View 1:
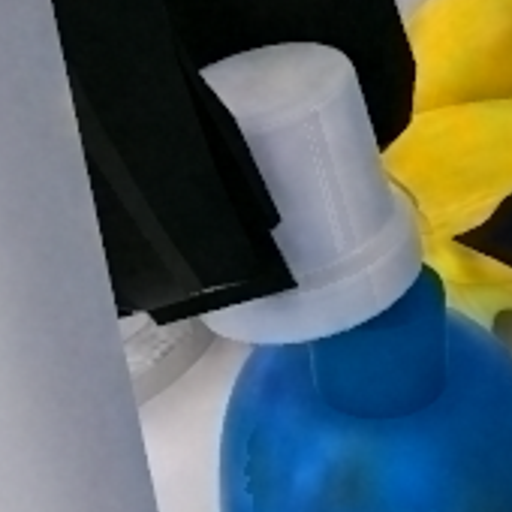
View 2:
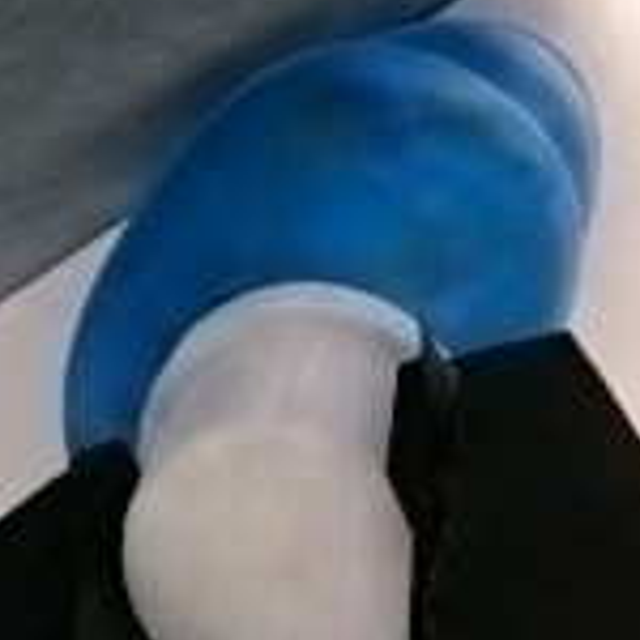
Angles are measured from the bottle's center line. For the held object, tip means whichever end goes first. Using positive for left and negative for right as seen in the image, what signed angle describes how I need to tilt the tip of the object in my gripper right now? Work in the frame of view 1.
8°
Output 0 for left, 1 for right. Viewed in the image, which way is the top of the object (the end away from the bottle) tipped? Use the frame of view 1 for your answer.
0
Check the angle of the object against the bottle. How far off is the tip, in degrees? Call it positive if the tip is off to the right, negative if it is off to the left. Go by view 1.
+8°
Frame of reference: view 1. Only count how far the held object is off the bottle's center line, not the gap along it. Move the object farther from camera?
Yes
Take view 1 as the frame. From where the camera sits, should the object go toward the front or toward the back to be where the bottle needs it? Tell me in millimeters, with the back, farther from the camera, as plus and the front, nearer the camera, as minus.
+1.2 mm
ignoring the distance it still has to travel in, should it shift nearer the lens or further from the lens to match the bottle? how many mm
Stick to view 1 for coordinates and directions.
further from the lens, 1.2 mm
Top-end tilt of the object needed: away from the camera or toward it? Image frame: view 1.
The top end needs tilting 3° toward the camera.
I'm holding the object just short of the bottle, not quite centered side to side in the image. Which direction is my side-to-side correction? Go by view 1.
Rightward.
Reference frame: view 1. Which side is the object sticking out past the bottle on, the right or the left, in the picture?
left
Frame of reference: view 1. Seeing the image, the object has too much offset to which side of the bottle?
The left
